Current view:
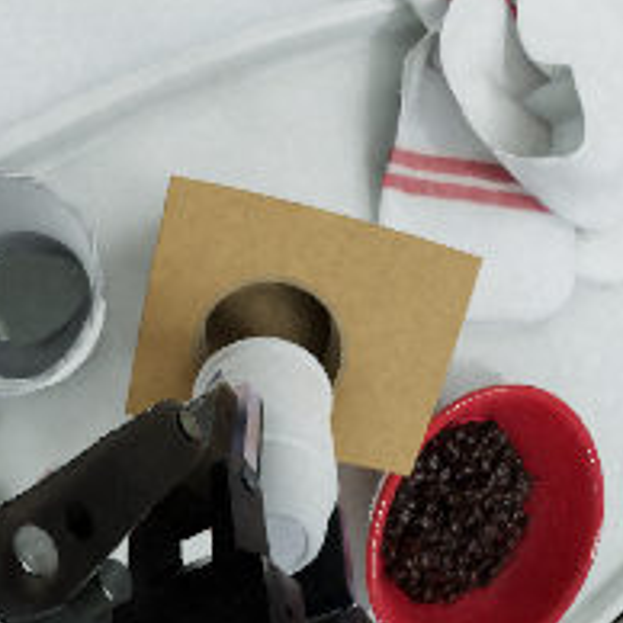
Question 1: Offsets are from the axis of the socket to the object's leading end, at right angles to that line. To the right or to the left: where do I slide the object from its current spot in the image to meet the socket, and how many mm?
To the right, 3.6 mm
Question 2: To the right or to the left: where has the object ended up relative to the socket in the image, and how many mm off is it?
To the left, 3.6 mm
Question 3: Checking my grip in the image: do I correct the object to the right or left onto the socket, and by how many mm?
Right, 3.6 mm
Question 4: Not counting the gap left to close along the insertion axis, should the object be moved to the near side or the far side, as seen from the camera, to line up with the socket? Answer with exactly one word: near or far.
near
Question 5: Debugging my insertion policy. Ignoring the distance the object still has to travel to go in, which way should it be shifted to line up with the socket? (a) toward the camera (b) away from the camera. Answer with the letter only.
a
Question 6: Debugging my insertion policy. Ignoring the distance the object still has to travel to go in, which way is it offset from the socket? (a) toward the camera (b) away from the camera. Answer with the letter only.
b
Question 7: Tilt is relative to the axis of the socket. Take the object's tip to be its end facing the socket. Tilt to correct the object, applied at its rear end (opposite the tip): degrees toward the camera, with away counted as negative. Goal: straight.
9°
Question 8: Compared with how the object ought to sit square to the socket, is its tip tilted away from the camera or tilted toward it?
Toward it
